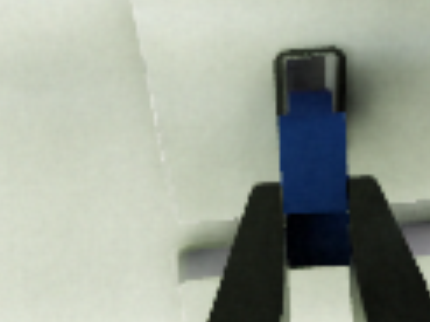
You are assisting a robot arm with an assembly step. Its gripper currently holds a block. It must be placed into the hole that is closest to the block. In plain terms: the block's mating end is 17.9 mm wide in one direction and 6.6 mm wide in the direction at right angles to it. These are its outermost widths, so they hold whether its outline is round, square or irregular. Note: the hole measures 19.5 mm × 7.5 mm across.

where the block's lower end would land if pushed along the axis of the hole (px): x=308, y=123
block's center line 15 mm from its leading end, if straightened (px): x=322, y=206
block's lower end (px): x=311, y=138
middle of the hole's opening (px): x=311, y=107

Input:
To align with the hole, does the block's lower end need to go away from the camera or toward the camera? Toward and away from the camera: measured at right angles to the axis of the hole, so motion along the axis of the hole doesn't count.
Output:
toward
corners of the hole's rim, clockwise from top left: x=284, y=59, x=334, y=56, x=334, y=149, x=290, y=153
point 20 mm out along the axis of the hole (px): x=326, y=196
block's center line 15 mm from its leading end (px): x=314, y=193

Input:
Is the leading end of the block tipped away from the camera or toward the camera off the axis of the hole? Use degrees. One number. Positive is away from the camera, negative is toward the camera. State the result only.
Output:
10

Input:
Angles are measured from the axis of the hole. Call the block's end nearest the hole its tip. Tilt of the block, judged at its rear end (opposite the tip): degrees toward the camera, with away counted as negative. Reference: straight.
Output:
10°
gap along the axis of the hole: 4 mm
